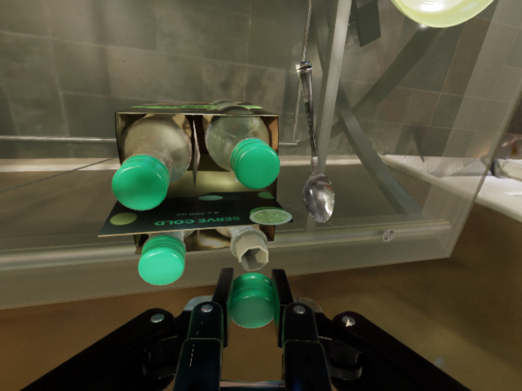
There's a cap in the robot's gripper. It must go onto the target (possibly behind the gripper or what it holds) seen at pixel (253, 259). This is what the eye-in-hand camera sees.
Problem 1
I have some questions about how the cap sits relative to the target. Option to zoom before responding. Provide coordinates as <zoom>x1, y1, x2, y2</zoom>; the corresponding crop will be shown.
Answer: <zoom>190, 230, 310, 350</zoom>
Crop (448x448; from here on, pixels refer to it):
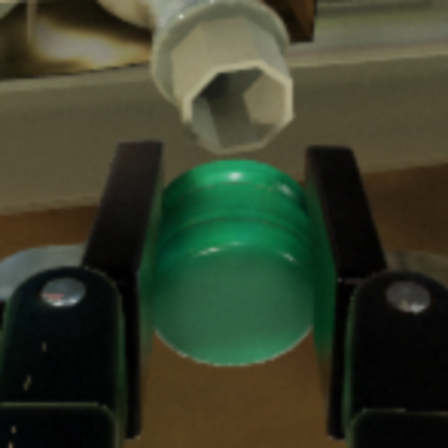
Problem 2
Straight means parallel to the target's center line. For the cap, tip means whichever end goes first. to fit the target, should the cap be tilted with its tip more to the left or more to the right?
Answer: left
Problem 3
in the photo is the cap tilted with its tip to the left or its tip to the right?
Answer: right
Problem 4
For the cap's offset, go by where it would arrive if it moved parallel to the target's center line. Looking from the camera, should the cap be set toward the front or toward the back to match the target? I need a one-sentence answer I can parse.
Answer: It should be set toward the front.
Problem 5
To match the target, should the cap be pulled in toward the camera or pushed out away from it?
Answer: Pulled in
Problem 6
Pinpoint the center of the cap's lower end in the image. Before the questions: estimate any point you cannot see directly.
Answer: [232, 219]
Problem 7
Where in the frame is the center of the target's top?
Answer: [238, 109]
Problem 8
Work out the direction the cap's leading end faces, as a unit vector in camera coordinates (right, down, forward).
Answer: [-0.03, -0.42, 0.91]
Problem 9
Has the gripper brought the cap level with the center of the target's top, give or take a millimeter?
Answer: No
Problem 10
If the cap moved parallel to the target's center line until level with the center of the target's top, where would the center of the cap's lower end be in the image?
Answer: [212, 147]
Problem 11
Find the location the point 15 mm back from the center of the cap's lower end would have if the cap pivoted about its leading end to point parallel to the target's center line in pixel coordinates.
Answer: [254, 295]
